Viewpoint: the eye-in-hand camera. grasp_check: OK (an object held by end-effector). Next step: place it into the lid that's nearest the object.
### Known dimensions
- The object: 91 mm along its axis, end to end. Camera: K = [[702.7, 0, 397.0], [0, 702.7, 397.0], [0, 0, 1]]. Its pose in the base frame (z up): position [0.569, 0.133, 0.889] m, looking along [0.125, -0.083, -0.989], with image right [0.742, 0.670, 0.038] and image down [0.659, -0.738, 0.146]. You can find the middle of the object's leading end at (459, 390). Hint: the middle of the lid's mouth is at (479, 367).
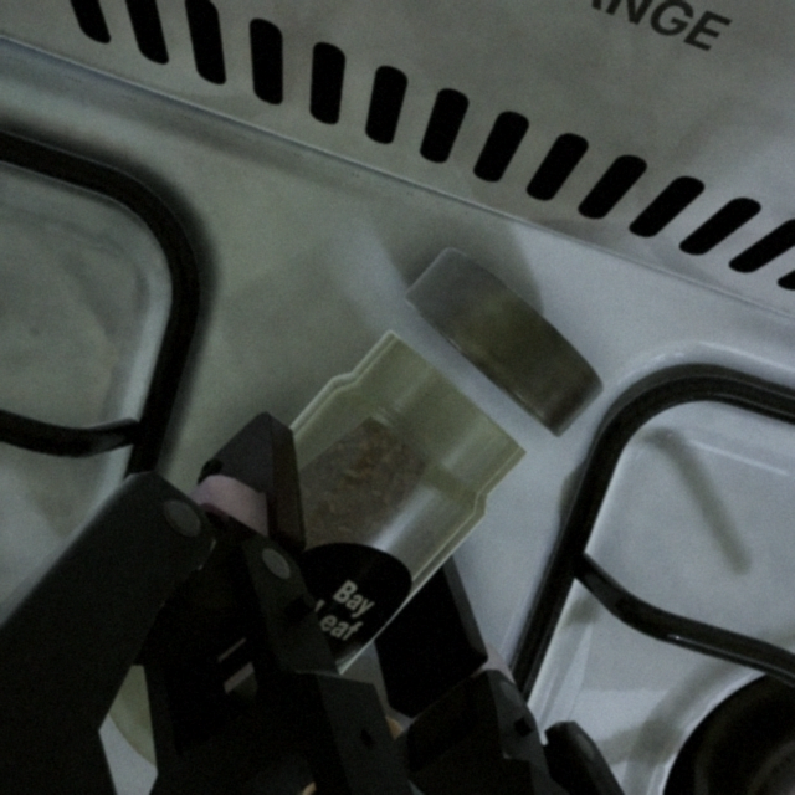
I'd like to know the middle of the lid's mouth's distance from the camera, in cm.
14.8 cm
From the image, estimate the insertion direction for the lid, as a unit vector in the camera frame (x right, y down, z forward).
[0.67, -0.74, -0.09]
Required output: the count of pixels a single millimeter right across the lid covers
4.8
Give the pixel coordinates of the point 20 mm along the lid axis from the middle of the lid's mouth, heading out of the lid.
(414, 438)
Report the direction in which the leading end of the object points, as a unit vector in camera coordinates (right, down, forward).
[0.66, -0.75, -0.08]
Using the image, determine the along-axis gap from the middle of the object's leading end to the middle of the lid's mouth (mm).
6
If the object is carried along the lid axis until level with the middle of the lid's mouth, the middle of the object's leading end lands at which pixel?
(479, 368)
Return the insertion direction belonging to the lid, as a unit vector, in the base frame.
[0.00, 1.00, 0.01]
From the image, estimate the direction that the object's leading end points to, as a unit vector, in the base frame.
[-0.01, 1.00, -0.01]
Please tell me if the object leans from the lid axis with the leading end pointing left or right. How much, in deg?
0.9 degrees left
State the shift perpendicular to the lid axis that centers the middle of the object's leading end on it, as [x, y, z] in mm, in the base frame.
[0.4, 0.0, -2.7]
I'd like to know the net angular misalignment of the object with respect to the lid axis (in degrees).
1.1
